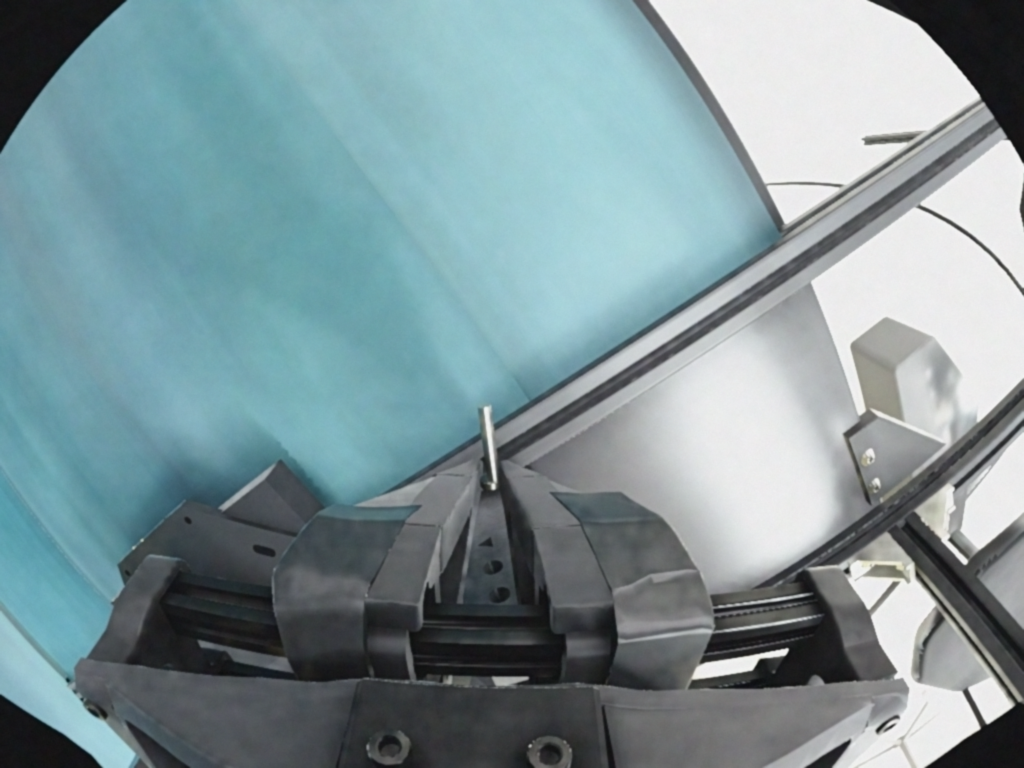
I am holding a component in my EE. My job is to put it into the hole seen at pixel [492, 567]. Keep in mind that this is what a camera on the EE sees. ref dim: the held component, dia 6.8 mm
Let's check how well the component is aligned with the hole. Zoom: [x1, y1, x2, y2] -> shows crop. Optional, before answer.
[400, 370, 660, 630]
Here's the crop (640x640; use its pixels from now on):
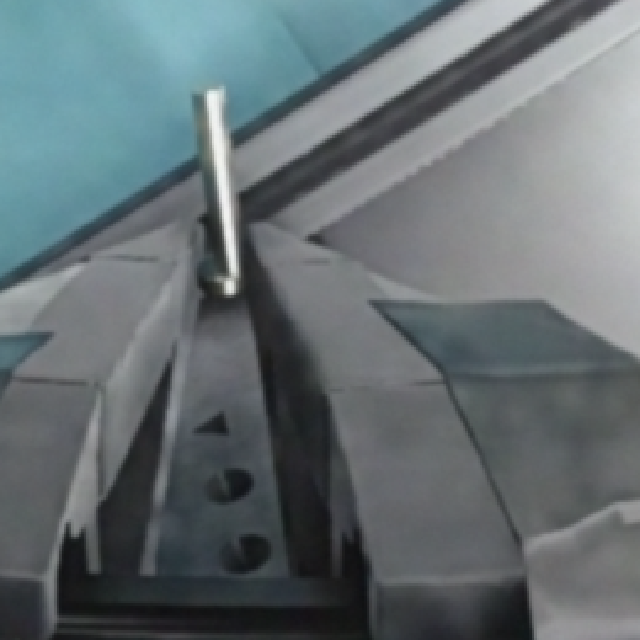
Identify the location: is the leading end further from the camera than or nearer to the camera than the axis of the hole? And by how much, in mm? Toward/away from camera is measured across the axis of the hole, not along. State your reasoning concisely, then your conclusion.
Leading end at (224, 284), hole at (228, 485)
Gap along the axis ≈ 30.5 mm
Pushed straight in, it lands at (280, 457)
Its miss has a component of 10.3 px further from the camera
Scale that way ≈ 4.33 px/mm
Offset = 10.3 / 4.33 = 2.4 mm
Answer: further, 2.4 mm
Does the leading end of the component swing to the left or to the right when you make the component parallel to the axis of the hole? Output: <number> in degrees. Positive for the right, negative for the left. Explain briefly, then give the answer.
Leading end at (224, 284)
20 mm back along its center line: (204, 147)
If it were straight, that would be at (182, 151)
The difference has a component of 22.9 px to the right
At about 8.03 px/mm, that's 22.9 / 8.03 = 2.9 mm
Its back end leans asin(2.9 / 20) = 8° that way, so its leading end points to the left
Answer: +8
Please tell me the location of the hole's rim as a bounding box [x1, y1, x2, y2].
[203, 468, 253, 503]
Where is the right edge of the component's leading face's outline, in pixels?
(249, 279)
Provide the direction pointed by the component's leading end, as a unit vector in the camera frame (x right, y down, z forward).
[0.10, 0.94, 0.33]
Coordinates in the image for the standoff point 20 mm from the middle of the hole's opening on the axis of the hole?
(188, 376)
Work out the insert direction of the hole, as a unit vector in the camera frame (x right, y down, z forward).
[0.24, 0.91, 0.34]
